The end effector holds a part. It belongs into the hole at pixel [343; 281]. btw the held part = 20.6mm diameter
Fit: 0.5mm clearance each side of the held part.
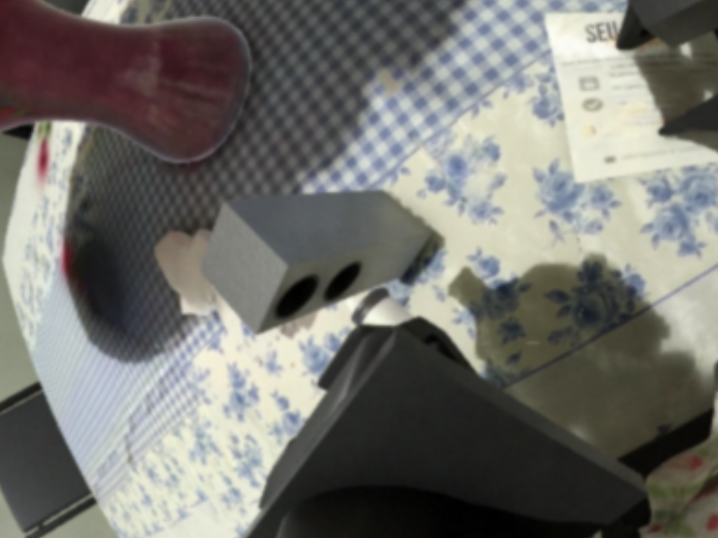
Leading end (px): [367, 304]
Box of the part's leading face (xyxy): [350, 286, 384, 322]
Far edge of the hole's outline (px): [348, 286]
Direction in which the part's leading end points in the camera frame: [-0.72, -0.67, 0.20]
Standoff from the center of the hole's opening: 20.0 mm
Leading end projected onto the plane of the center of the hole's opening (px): [336, 274]
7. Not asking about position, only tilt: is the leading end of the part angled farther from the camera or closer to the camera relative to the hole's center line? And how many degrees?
1° farther
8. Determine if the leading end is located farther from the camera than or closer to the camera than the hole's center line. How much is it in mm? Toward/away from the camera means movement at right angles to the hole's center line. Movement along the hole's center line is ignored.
Hard to tell from this view: somewhere between 17.0 mm closer and 6.0 mm closer. A closer look or another angle would help.
